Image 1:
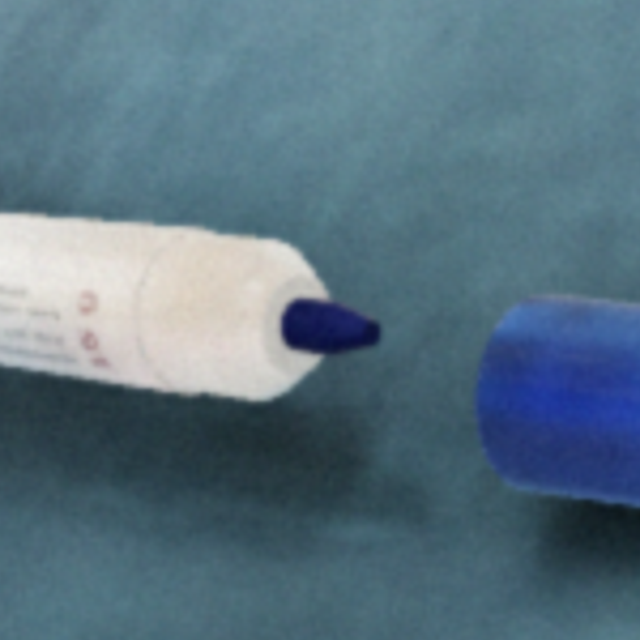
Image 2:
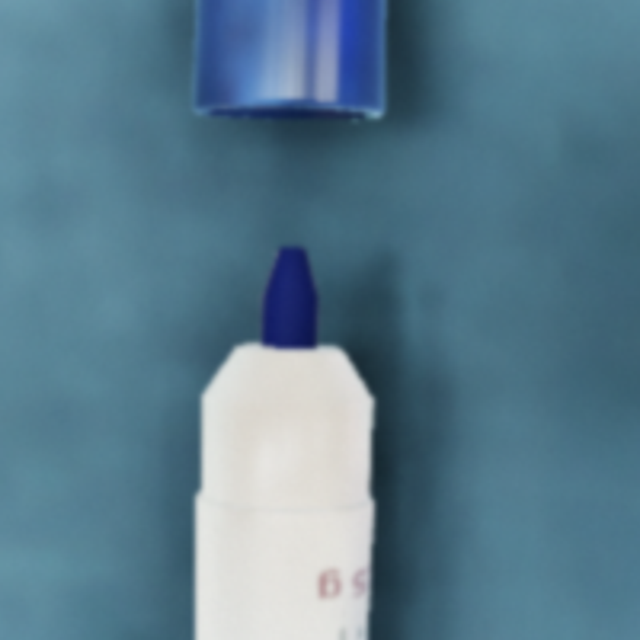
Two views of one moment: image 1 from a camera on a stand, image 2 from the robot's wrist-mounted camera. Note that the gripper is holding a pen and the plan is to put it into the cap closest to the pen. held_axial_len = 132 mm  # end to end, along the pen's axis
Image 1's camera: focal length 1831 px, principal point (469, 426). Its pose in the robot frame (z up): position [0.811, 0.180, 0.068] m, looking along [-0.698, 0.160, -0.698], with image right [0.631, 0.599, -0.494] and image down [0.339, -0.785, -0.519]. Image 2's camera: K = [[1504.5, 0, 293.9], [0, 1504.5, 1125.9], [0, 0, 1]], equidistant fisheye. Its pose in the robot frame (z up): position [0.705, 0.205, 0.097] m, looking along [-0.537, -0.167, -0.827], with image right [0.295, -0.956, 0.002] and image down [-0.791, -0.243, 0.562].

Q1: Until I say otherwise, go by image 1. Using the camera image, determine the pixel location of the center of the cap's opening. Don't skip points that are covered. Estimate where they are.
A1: (535, 392)

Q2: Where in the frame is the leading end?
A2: (372, 333)

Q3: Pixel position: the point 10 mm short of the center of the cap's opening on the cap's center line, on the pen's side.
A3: (436, 380)

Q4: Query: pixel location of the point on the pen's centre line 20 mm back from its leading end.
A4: (198, 312)

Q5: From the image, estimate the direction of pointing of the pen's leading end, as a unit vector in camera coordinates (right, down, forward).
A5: [0.77, 0.12, -0.63]

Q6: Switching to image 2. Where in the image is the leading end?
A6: (292, 247)

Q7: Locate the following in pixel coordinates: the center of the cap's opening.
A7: (288, 113)

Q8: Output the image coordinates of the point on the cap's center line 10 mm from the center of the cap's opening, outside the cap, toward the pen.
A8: (286, 230)

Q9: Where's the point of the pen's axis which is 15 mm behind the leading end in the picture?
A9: (286, 433)

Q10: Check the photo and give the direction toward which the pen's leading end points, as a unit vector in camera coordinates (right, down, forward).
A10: [0.03, -0.83, -0.56]

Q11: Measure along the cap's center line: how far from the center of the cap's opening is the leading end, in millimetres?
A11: 11.3 mm

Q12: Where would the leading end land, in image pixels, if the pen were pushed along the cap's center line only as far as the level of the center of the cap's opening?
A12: (295, 106)

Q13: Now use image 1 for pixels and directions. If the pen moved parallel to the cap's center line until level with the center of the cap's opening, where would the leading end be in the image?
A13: (485, 344)

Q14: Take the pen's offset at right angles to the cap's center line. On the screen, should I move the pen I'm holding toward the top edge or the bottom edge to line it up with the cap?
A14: bottom

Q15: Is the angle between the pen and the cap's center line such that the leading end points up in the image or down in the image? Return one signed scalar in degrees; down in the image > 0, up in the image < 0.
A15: +1

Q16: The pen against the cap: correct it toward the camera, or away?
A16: away
